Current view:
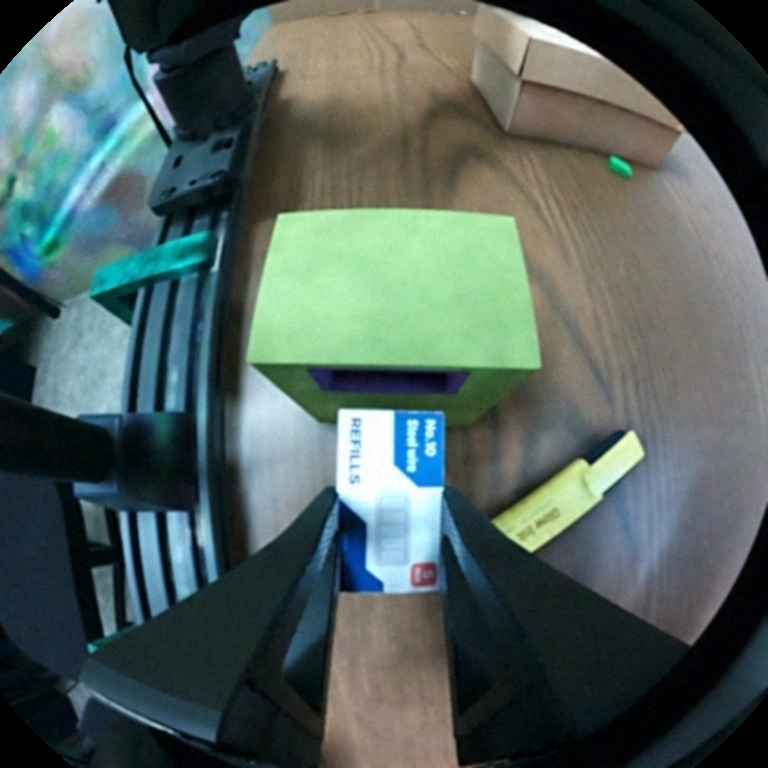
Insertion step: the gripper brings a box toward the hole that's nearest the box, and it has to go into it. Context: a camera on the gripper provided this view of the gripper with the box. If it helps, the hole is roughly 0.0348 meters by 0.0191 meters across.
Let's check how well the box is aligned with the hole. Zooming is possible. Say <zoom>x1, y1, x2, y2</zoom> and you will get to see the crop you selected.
<zoom>210, 290, 580, 660</zoom>
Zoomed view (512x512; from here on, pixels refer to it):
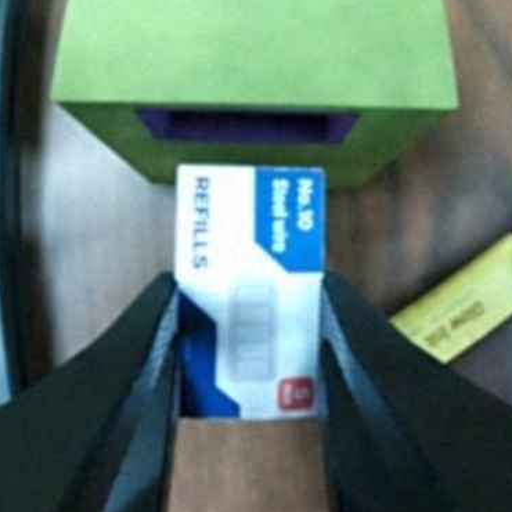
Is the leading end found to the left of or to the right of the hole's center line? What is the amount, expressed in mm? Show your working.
Leading end at (249, 171), hole at (247, 127)
Gap along the axis ≈ 6.2 mm
Pushed straight in, it lands at (249, 144)
Its miss has a component of 2.8 px right
Scale that way ≈ 4.8 px/mm
Offset = 2.8 / 4.8 = 0.6 mm
So: 0.6 mm right
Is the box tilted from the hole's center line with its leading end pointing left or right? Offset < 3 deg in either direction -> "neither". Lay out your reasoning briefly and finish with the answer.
Leading end at (249, 171)
50 mm back along its center line: (245, 396)
If it were straight, that would be at (242, 399)
The difference has a component of 3.0 px right
At about 4.66 px/mm, that's 3.0 / 4.66 = 0.6 mm
Its back end leans asin(0.6 / 50) = 1° that way, so its leading end points left
So: neither
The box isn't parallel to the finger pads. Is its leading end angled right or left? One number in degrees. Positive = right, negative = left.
1
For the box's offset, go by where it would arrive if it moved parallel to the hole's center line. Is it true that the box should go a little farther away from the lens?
No
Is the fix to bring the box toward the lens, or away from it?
Toward the lens, 12.8 mm.
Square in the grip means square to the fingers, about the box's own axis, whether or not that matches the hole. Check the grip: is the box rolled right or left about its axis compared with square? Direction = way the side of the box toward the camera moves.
right
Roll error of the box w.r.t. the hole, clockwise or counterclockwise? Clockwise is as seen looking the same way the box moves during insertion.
clockwise
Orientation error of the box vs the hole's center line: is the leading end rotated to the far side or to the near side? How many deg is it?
3 deg to the near side
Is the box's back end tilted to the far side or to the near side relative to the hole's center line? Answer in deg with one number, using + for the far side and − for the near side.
3
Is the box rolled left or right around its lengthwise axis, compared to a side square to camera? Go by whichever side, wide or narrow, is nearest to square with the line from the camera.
right
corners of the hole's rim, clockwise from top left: (149, 110), (344, 114), (328, 142), (168, 138)
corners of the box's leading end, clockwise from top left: (178, 164), (324, 168), (309, 177), (181, 174)
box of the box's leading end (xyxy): [178, 164, 324, 177]
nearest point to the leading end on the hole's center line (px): (246, 158)
